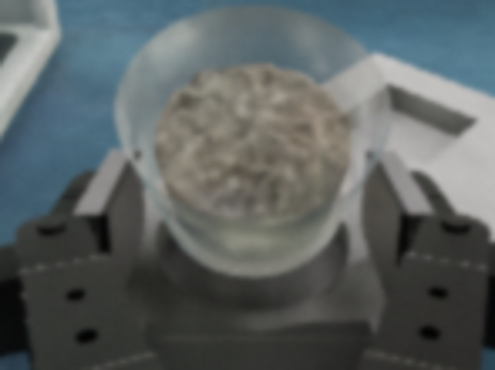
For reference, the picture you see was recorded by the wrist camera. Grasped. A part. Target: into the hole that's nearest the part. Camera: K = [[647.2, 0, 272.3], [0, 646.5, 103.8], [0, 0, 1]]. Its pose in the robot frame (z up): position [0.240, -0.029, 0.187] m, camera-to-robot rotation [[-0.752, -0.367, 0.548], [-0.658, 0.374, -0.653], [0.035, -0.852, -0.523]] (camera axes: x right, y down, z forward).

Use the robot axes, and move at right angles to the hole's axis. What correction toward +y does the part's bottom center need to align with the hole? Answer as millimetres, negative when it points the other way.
4.5
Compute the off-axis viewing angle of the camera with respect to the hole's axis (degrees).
47
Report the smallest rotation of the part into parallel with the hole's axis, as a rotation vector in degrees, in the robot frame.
[15, 13, 0]
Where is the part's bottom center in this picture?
[253, 195]
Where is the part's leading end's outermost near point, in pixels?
[251, 279]
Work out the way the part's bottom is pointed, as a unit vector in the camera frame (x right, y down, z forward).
[-0.03, 0.63, 0.77]
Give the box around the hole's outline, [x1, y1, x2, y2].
[154, 174, 349, 311]
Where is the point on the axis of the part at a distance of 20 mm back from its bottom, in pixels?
[253, 151]
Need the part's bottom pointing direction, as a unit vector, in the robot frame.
[0.22, -0.25, -0.94]
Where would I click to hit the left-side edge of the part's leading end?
[163, 193]
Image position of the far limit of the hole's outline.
[254, 174]
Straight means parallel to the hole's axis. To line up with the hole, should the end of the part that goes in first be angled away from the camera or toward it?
toward
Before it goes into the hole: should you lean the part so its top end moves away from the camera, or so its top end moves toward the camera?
away
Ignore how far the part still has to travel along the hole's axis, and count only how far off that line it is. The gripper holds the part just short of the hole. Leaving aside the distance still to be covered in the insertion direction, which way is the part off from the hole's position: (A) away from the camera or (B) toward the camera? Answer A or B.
A
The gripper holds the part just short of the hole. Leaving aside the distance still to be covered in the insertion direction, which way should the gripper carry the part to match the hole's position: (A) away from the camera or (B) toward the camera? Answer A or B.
B
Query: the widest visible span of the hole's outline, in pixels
195
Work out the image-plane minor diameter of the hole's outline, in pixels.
135
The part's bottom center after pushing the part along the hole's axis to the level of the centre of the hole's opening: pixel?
[252, 218]
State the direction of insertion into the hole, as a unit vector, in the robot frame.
[0.00, 0.00, -1.00]
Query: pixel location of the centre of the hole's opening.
[252, 234]
